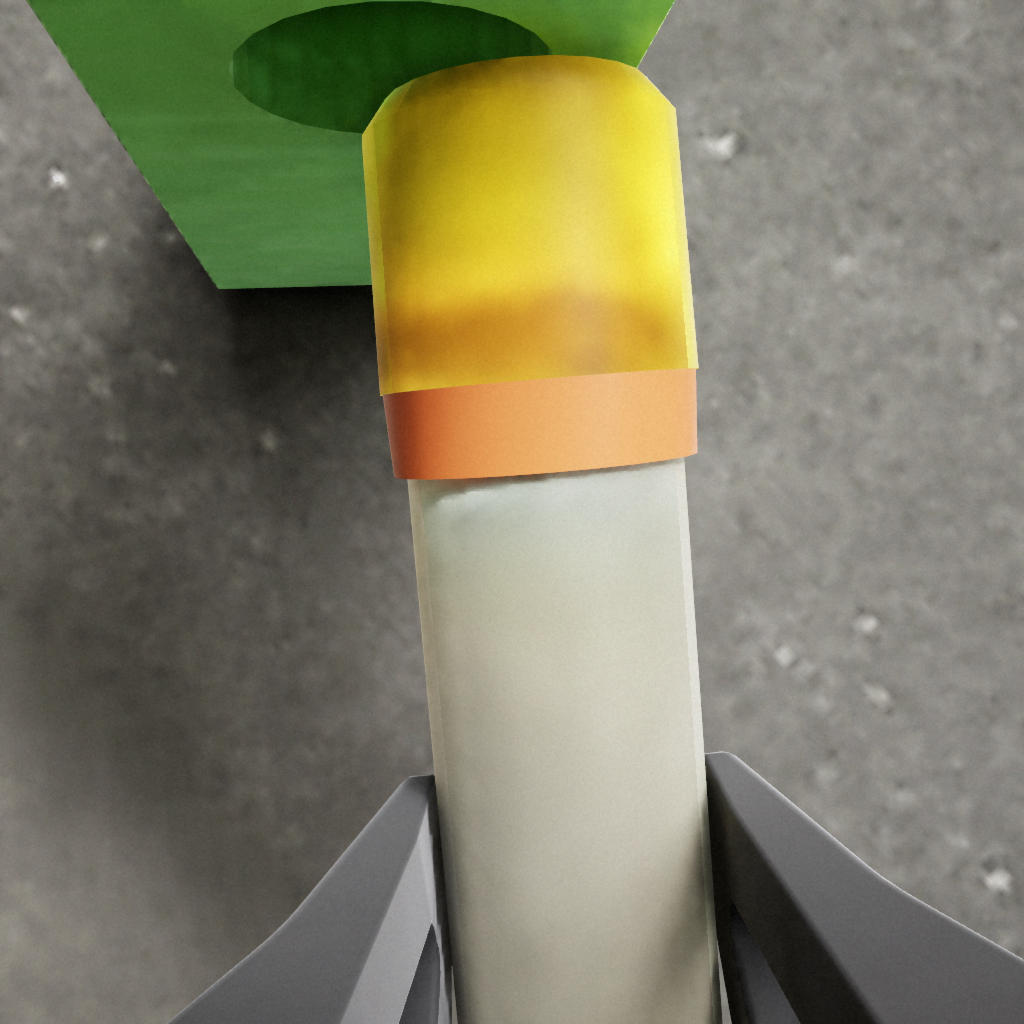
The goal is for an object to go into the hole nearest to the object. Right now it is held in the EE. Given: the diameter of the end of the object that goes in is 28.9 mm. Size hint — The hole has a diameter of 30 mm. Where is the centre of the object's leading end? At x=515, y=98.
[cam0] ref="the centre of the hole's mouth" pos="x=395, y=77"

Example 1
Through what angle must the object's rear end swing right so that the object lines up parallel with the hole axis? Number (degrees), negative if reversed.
-2

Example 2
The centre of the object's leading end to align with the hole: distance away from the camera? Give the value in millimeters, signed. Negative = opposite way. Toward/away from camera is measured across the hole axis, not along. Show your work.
Leading end at x=515, y=98, hole at x=395, y=77
Gap along the axis ≈ 4.1 mm
Pushed straight in, it lands at x=513, y=52
Its miss has a component of 20.1 px towards the camera
Scale that way ≈ 4.53 px/mm
Offset = 20.1 / 4.53 = 4.4 mm
Answer: 4.4

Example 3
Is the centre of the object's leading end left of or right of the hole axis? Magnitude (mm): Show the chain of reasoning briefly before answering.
Leading end at x=515, y=98, hole at x=395, y=77
Gap along the axis ≈ 4.1 mm
Pushed straight in, it lands at x=513, y=52
Its miss has a component of 119.2 px right
Scale that way ≈ 10.91 px/mm
Offset = 119.2 / 10.91 = 10.9 mm
Answer: right, 10.9 mm

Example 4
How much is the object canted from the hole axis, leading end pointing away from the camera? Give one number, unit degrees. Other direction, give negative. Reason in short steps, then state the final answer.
If it were straight, the object would be seen about 69° from end-on
It's seen about 75° from end-on
Its rear end leans 75 - 69 = 6° away from the camera, so its leading end points towards the camera
Answer: -6
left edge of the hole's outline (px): x=232, y=83
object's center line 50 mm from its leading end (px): x=559, y=643
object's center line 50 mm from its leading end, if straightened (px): x=545, y=654
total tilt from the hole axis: 6 deg
